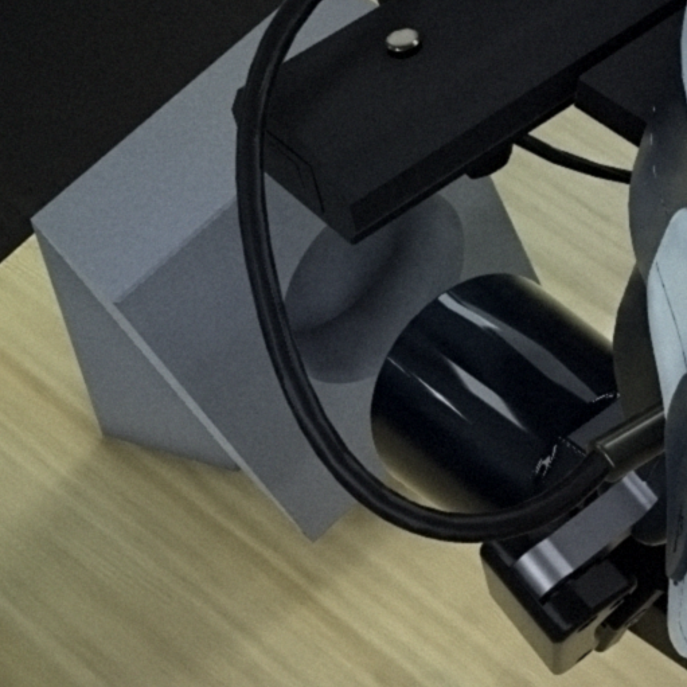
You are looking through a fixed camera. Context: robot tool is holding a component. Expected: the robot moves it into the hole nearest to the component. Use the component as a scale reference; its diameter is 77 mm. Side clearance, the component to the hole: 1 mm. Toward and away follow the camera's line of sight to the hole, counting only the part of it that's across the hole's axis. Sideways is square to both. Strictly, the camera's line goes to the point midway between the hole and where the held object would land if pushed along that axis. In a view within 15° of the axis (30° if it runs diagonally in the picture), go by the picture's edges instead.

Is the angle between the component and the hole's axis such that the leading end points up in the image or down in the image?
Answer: down
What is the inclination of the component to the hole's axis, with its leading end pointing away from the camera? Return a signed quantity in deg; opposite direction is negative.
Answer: 7
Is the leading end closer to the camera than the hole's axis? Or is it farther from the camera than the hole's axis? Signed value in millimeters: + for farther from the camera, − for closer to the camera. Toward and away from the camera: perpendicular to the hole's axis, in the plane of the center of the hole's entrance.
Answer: -8.9
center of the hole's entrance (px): (376, 287)
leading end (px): (469, 383)
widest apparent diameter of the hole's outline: 224 px
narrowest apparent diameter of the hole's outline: 148 px
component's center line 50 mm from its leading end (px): (569, 455)
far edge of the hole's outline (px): (430, 332)
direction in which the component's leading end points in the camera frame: [-0.55, -0.40, 0.73]
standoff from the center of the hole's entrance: 64.5 mm
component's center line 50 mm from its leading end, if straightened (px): (572, 468)
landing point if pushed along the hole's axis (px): (353, 288)
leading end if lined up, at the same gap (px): (491, 381)
